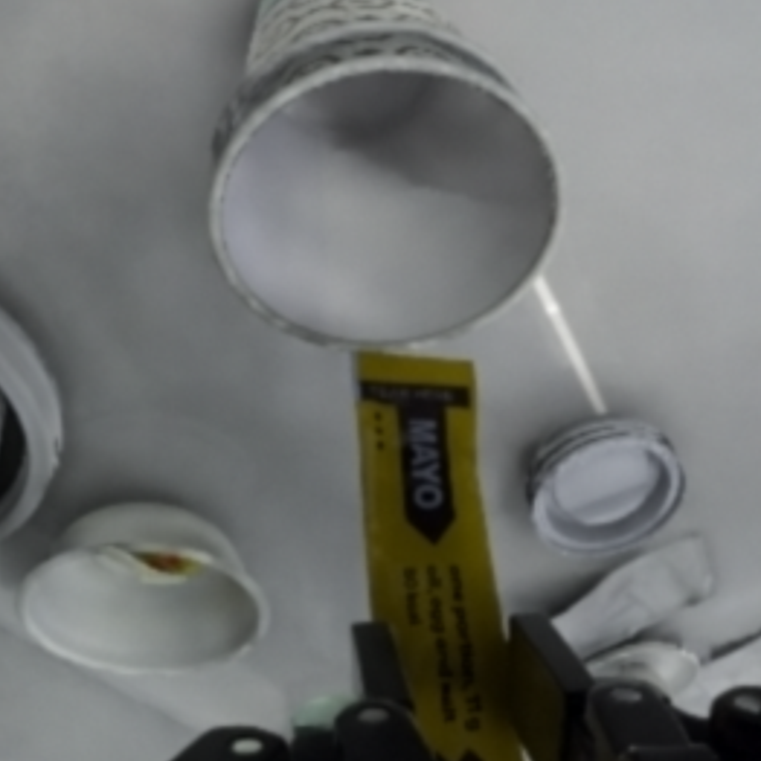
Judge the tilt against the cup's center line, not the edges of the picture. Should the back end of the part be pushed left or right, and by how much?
Right, 3°
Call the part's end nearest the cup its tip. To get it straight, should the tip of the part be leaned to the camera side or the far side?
Lean it 8° to the far side.
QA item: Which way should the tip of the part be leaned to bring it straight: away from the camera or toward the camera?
The tip should be leaned 8° away from the camera.
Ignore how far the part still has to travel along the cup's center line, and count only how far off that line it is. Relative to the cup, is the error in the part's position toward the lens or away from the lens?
Away from the lens
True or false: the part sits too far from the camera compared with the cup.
True
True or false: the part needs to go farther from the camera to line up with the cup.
False
